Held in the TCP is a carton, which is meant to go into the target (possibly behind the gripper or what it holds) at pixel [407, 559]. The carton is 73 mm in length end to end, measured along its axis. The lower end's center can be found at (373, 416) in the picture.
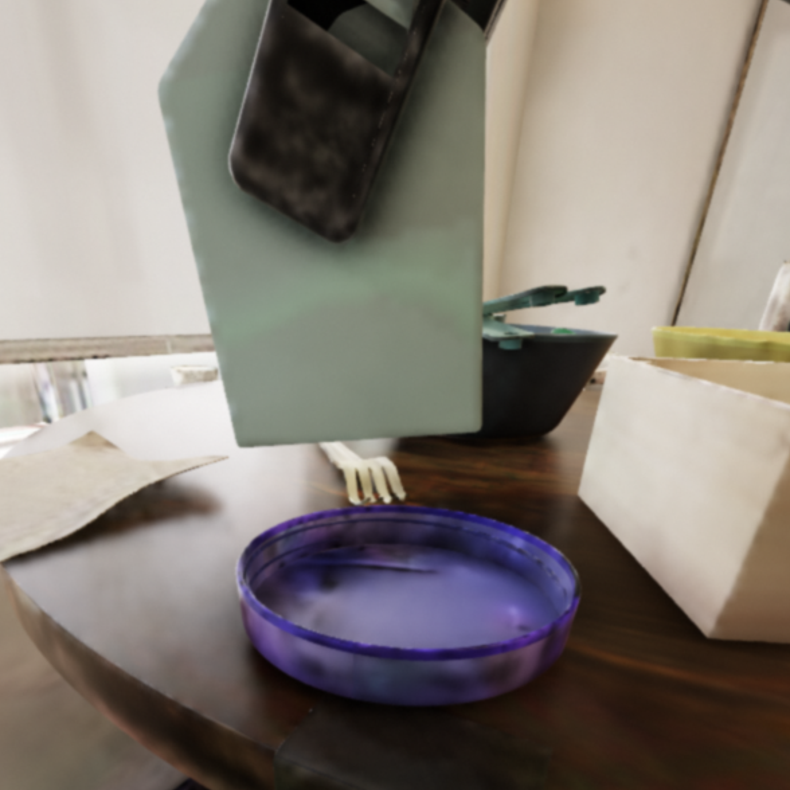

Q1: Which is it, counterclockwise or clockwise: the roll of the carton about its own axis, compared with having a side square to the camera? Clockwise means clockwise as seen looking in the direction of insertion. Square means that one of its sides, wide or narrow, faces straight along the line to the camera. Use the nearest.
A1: Clockwise
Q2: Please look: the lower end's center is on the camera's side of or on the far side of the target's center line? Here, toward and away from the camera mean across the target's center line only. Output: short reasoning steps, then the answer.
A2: Lower end at (373, 416), target at (407, 559)
Gap along the axis ≈ 39.5 mm
Pushed straight in, it lands at (367, 566)
Its miss has a component of 8.6 px towards the camera
Scale that way ≈ 1.51 px/mm
Offset = 8.6 / 1.51 = 5.7 mm
=> Camera's side
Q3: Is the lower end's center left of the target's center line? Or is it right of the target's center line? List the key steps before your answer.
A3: Lower end at (373, 416), target at (407, 559)
Gap along the axis ≈ 39.5 mm
Pushed straight in, it lands at (367, 566)
Its miss has a component of 39.2 px left
Scale that way ≈ 3.57 px/mm
Offset = 39.2 / 3.57 = 11.0 mm
=> Left
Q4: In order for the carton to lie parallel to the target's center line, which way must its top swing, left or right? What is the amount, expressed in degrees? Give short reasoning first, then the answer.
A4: Lower end at (373, 416)
50 mm back along its center line: (350, 147)
If it were straight, that would be at (383, 145)
The difference has a component of 32.9 px left
At about 5.17 px/mm, that's 32.9 / 5.17 = 6.4 mm
Its top leans asin(6.4 / 50) = 7° that way, so its lower end points right
=> Right, 7°
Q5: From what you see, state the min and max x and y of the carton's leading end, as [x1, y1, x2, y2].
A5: [236, 391, 482, 449]
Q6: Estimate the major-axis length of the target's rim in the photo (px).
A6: 332 px
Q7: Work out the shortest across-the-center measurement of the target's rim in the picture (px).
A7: 142 px
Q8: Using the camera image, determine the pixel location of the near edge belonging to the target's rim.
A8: (409, 651)
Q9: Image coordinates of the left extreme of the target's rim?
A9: (246, 551)
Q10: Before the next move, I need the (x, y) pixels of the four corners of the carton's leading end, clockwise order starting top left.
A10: (236, 449), (300, 404), (477, 391), (482, 434)
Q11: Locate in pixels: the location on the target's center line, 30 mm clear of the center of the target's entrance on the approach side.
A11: (415, 453)
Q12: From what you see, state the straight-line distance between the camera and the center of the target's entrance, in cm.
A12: 15.5 cm
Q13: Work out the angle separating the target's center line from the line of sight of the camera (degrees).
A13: 66°
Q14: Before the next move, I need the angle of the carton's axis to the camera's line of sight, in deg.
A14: 80°
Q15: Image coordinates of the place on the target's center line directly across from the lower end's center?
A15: (418, 414)
